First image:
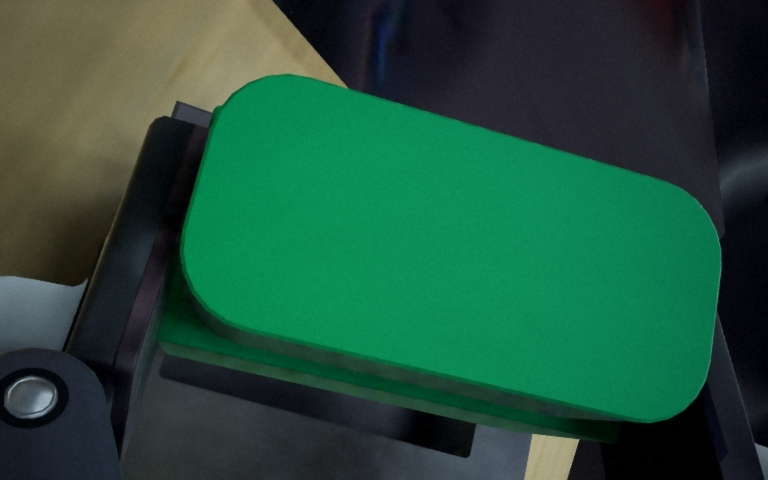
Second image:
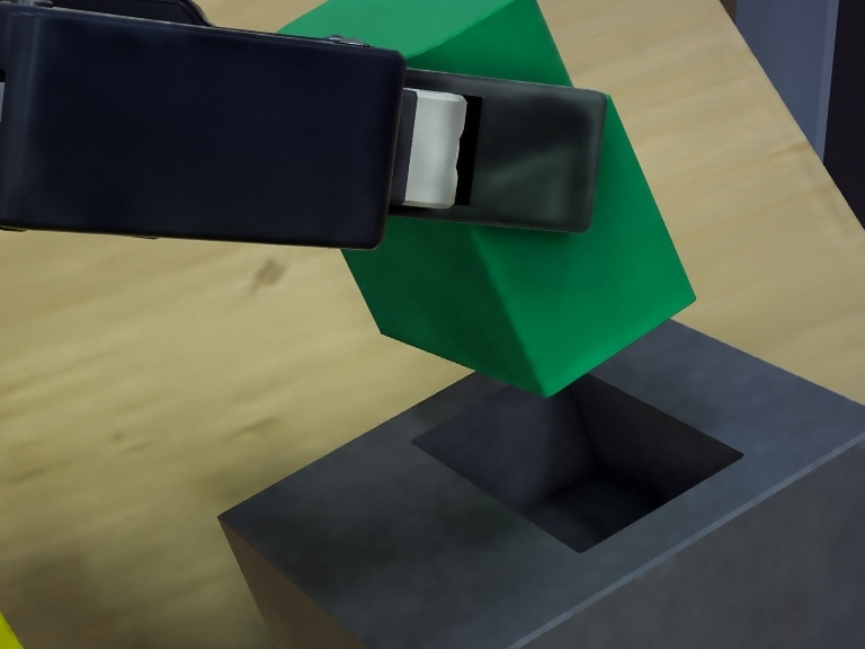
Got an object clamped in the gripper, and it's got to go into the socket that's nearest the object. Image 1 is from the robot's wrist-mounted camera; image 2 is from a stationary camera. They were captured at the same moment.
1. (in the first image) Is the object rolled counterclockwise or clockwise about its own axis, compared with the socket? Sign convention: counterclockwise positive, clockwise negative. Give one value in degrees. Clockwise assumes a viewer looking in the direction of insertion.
2

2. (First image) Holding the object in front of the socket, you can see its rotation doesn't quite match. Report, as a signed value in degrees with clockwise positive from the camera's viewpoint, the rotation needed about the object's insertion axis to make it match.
+2 degrees

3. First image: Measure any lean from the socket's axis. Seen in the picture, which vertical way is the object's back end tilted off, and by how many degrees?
Down, 2°

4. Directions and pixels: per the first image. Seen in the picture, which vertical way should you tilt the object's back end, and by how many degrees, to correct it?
Up, 2°

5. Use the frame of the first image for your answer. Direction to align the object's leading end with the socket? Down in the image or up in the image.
Down

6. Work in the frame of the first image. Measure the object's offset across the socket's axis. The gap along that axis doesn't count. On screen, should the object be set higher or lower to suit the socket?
lower

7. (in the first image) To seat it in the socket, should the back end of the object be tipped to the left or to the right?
right

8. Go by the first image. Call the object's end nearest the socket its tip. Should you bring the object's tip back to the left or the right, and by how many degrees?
The left, 4°

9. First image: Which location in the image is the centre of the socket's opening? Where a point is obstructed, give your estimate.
(341, 338)

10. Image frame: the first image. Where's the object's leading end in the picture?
(364, 306)

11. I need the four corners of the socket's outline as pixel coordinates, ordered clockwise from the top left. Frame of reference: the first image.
(209, 214), (500, 305), (469, 459), (157, 376)

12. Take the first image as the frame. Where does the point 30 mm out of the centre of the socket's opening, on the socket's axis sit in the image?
(384, 321)

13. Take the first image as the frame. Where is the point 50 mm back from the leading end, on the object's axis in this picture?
(449, 261)

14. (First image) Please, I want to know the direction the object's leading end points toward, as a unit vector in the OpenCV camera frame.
[-0.22, 0.18, 0.96]

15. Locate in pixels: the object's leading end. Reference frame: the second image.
(530, 317)

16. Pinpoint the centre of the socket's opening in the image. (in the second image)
(568, 447)

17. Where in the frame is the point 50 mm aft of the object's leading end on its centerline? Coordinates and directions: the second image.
(412, 58)

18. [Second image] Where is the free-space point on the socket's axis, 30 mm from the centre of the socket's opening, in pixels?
(512, 299)

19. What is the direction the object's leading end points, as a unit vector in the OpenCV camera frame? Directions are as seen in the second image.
[0.40, 0.85, 0.35]

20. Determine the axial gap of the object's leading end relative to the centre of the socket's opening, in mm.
24 mm

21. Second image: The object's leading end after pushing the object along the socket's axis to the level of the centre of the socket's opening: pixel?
(574, 436)

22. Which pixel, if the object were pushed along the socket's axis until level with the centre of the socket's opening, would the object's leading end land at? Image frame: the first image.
(332, 322)
